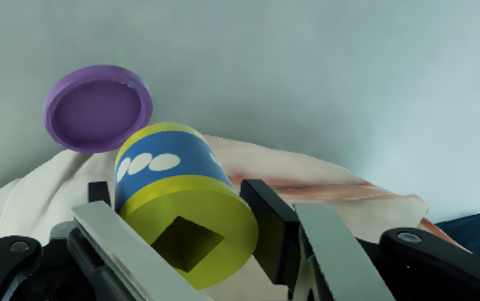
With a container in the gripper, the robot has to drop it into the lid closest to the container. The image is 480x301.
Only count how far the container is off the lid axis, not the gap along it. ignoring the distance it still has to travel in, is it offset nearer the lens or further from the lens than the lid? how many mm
nearer the lens, 4.0 mm

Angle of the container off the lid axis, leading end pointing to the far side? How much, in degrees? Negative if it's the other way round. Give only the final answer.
14.6

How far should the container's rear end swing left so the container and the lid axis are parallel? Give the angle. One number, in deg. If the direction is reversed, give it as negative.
-1.0

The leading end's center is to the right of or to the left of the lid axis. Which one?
right

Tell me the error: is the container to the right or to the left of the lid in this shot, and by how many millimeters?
To the right, 22.8 millimeters
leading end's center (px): (161, 161)
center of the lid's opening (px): (98, 117)
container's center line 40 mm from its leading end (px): (179, 228)
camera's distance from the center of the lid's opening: 21.9 cm
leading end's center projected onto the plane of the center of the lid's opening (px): (145, 100)
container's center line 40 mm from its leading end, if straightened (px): (183, 246)
